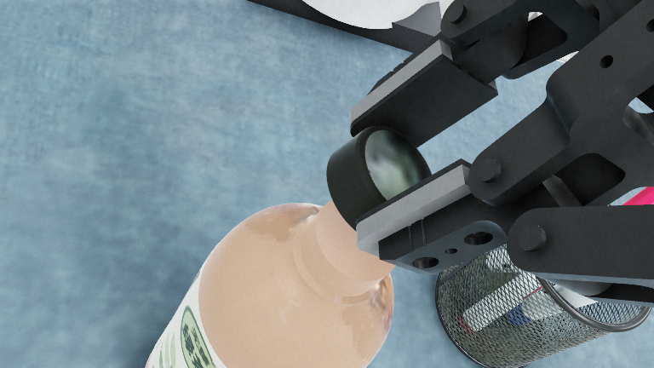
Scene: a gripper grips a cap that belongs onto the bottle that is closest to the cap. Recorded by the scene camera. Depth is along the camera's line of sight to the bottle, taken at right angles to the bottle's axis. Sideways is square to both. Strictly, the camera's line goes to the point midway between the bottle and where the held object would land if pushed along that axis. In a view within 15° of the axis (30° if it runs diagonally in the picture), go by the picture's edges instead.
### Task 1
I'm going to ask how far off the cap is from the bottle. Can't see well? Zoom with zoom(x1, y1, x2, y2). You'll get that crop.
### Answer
zoom(300, 90, 540, 330)
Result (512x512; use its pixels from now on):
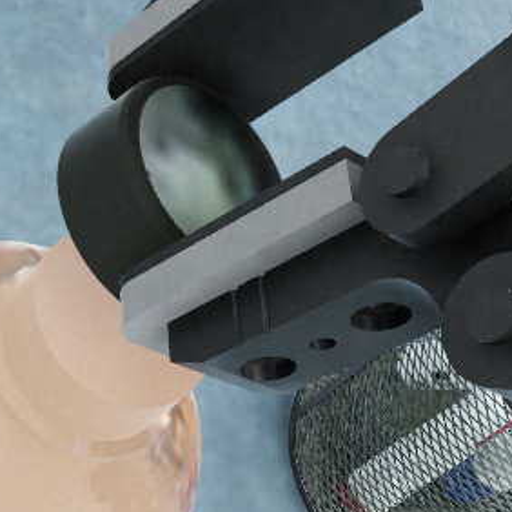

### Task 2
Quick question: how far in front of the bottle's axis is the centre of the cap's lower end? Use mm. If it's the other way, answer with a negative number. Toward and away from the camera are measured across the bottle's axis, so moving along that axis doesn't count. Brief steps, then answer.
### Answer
Leading end at (139, 223), bottle at (126, 313)
Gap along the axis ≈ 4.6 mm
Pushed straight on, it lands at (124, 239)
Its miss has a component of 52.8 px away from the viewer
Scale that way ≈ 5.87 px/mm
Offset = 52.8 / 5.87 = 9.0 mm
=> -9.0

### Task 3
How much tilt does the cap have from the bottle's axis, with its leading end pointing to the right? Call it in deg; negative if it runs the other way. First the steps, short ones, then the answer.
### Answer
Leading end at (139, 223)
10 mm back along its center line: (190, 191)
If it were straight, that would be at (173, 185)
The difference has a component of 16.7 px to the right
At about 7.85 px/mm, that's 16.7 / 7.85 = 2.1 mm
Its tail end leans asin(2.1 / 10) = 12° that way, so its leading end points to the left
=> -12
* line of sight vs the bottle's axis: 37°
